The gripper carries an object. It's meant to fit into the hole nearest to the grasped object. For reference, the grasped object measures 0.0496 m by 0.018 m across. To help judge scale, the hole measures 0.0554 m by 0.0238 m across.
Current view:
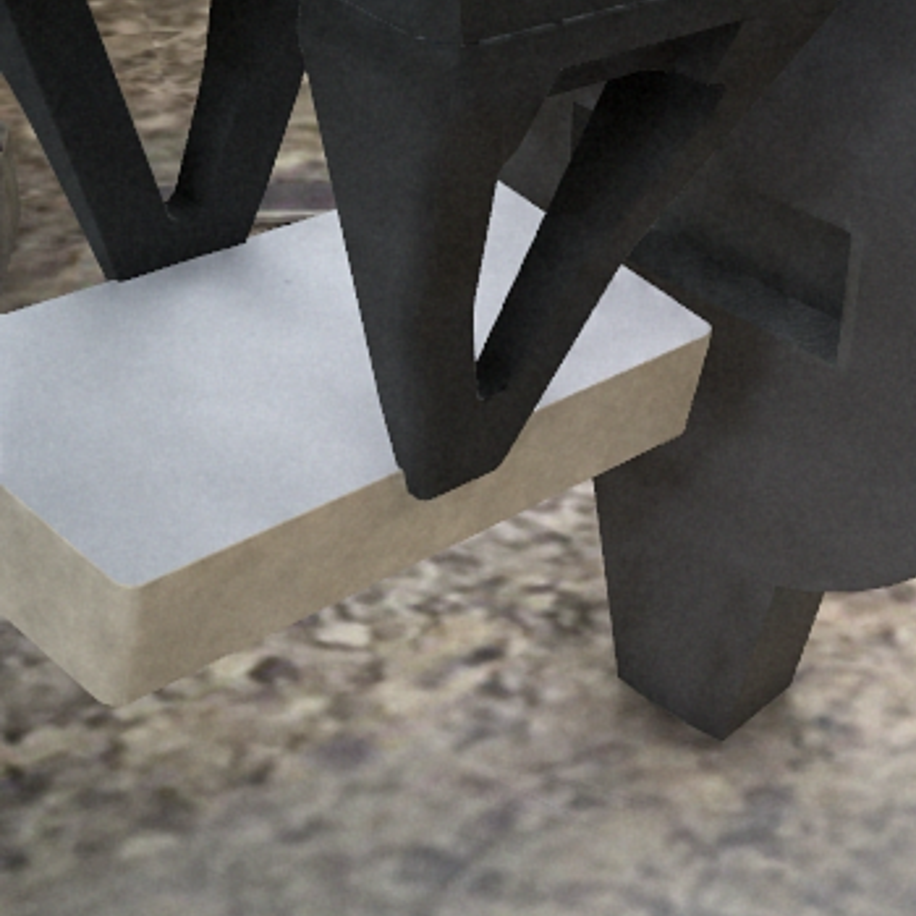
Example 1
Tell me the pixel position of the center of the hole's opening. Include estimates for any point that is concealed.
[702, 231]
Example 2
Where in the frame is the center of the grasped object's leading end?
[582, 295]
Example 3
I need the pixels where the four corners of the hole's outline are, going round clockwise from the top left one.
[572, 101], [852, 233], [836, 366], [568, 230]
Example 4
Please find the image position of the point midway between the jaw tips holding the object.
[309, 394]
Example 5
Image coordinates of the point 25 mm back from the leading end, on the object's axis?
[461, 343]
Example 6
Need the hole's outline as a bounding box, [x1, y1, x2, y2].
[568, 101, 852, 366]
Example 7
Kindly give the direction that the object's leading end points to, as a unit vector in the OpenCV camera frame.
[0.59, -0.31, 0.74]
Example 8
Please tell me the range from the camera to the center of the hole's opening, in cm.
34.7 cm
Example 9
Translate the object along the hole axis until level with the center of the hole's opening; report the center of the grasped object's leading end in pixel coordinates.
[694, 232]
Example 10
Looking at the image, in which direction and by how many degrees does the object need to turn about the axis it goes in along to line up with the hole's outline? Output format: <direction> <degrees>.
counterclockwise 6.8
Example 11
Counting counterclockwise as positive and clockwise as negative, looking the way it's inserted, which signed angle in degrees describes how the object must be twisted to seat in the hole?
6.8°
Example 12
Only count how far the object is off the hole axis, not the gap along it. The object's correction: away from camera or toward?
Toward the camera.
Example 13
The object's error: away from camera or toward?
Away from the camera.
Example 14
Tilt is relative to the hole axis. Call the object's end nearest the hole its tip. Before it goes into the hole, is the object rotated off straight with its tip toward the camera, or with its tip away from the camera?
It's rotated with its tip away from the camera.
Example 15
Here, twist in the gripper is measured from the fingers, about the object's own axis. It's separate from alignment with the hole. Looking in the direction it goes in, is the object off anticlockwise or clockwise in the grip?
clockwise
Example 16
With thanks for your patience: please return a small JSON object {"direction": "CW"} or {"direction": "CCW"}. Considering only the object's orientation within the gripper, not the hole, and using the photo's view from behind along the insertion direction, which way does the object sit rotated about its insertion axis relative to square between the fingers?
{"direction": "CW"}
